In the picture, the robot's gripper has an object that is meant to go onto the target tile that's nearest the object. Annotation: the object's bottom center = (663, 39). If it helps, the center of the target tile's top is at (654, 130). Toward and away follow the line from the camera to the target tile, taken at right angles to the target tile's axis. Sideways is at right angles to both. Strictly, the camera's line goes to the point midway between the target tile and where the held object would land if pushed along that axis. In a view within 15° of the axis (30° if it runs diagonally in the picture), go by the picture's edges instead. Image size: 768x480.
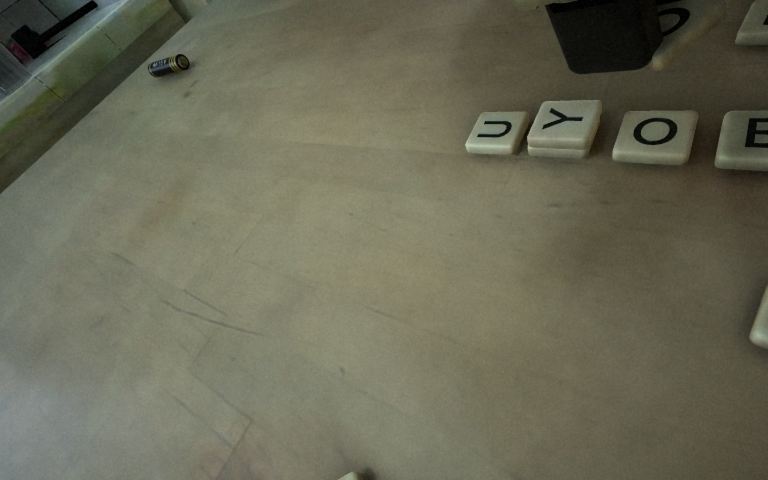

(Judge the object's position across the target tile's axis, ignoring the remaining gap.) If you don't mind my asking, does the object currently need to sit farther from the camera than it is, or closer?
closer
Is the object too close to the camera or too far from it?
Too far
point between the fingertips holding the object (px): (636, 35)
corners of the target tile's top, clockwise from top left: (625, 109), (700, 108), (689, 155), (611, 152)
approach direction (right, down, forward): [0.40, 0.56, 0.73]
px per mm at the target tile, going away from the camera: 2.4
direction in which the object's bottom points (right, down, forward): [0.62, 0.54, 0.56]
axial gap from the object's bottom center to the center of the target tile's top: 25 mm
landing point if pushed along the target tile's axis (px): (652, 116)
